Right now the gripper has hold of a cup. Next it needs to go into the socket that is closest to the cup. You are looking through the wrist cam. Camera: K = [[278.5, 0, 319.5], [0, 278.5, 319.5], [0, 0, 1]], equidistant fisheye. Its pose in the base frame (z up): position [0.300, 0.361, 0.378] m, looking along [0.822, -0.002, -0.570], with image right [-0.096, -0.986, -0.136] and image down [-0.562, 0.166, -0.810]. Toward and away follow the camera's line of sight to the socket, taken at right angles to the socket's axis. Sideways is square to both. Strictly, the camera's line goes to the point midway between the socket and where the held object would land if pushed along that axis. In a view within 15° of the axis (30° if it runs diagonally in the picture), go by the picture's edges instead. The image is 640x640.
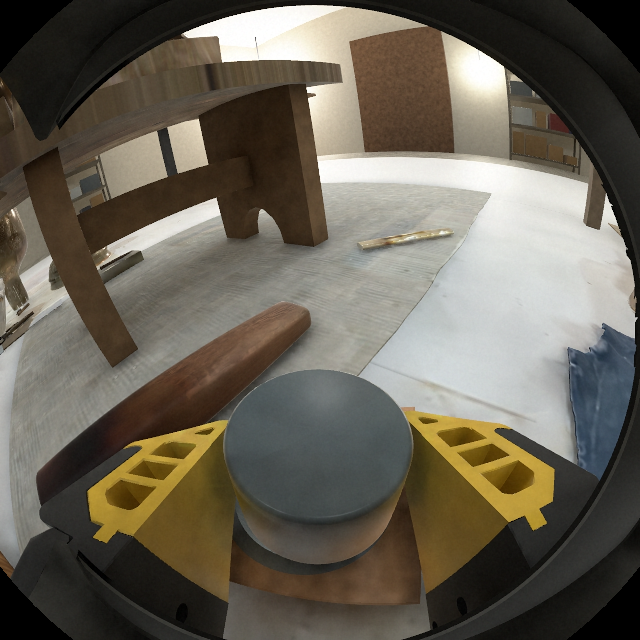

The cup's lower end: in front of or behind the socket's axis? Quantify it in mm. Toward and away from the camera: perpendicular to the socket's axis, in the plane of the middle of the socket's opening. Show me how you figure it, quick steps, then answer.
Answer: Bottom at [317, 491], socket at [304, 488]
Gap along the axis ≈ 4.7 mm
Pushed straight in, it lands at [319, 494]
Its miss has a component of 12.3 px toward the viewer
Scale that way ≈ 2.21 px/mm
Offset = 12.3 / 2.21 = 5.6 mm
=> 5.6 mm in front
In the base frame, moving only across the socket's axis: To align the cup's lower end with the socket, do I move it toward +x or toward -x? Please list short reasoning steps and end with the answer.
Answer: Move to the right ≈ -4.3 mm, along [0.33, -0.94, 0.00]
Move away from the viewer ≈ 5.6 mm, along [0.94, 0.33, 0.00]
x: -4.3 × 0.33 + 5.6 × 0.94 = 3.8 mm
=> +x
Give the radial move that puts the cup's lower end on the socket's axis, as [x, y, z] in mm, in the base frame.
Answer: [3.9, 5.8, 0.0]
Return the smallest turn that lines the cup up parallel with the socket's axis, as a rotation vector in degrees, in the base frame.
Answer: [-9, -1, 0]
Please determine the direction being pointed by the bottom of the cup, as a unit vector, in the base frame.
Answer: [-0.03, 0.15, -0.99]
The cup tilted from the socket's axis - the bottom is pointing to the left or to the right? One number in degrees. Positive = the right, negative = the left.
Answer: -9
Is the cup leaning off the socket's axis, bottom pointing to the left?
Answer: yes
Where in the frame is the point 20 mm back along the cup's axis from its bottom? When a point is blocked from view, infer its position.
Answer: [318, 469]
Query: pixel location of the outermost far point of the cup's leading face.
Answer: [290, 434]
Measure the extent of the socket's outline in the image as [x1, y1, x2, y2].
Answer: [234, 428, 379, 558]
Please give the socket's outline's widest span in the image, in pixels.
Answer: 146
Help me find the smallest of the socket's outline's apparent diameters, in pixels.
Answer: 129
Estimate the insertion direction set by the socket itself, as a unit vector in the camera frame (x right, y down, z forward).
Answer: [0.14, 0.81, 0.57]
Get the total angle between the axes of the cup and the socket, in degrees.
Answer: 9
